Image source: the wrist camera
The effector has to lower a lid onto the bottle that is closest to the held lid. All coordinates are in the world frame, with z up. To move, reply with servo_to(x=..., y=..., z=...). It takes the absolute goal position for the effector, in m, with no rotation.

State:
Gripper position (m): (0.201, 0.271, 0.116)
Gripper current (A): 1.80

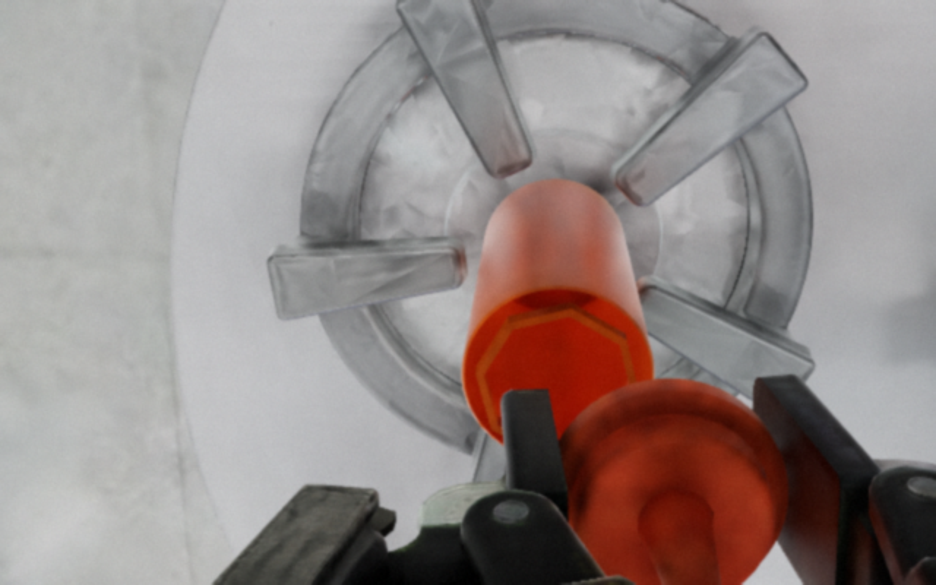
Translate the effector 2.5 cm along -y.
servo_to(x=0.201, y=0.246, z=0.116)
